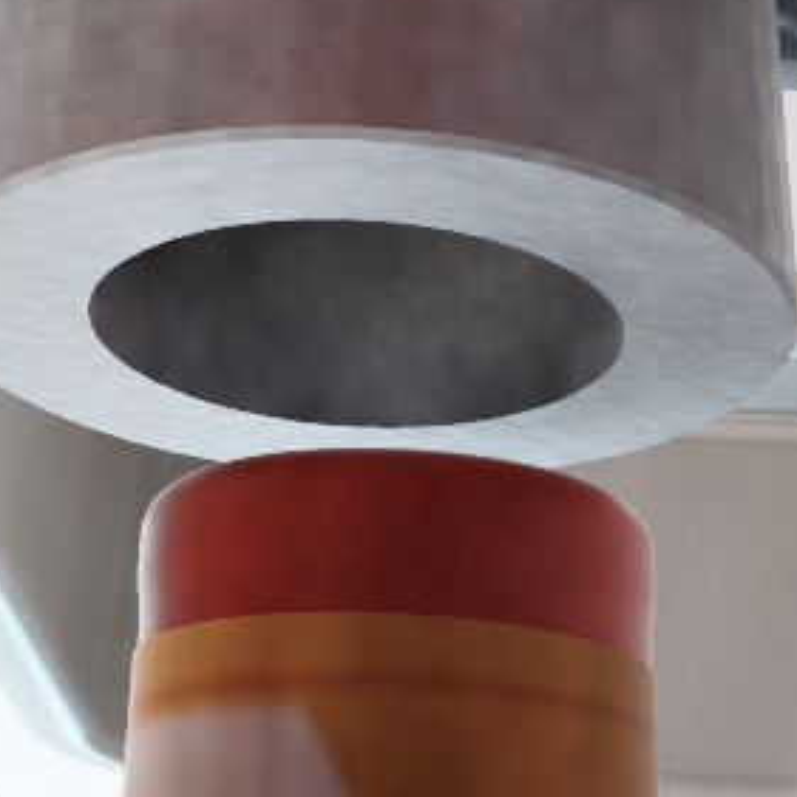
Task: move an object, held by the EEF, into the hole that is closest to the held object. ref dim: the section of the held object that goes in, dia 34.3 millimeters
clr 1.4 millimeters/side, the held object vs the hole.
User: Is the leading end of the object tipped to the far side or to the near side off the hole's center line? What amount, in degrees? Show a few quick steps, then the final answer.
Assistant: If it were straight, the object would be seen about 72° from end-on
It's seen about 75° from end-on
Its tail end leans 75 - 72 = 3° to the far side, so its leading end points to the near side
=> near side, 3°

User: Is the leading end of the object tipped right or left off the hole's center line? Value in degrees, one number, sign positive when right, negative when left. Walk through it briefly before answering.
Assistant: Leading end at (398, 508)
10 mm back along its center line: (393, 665)
If it were straight, that would be at (393, 663)
The difference has a component of 0.5 px right
At about 15.38 px/mm, that's 0.5 / 15.38 = 0.0 mm
Its tail end leans asin(0.0 / 10) = 0° that way
=> 0

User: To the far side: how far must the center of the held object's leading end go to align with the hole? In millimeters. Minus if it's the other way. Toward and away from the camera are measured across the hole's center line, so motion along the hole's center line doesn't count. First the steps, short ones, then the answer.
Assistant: Leading end at (398, 508), hole at (354, 333)
Gap along the axis ≈ 10.7 mm
Pushed straight in, it lands at (402, 355)
Its miss has a component of 20.2 px to the far side
Scale that way ≈ 5.44 px/mm
Offset = 20.2 / 5.44 = 3.7 mm
=> -3.7

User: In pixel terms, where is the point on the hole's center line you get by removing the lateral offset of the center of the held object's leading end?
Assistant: (348, 488)

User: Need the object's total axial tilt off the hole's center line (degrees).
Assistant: 3°
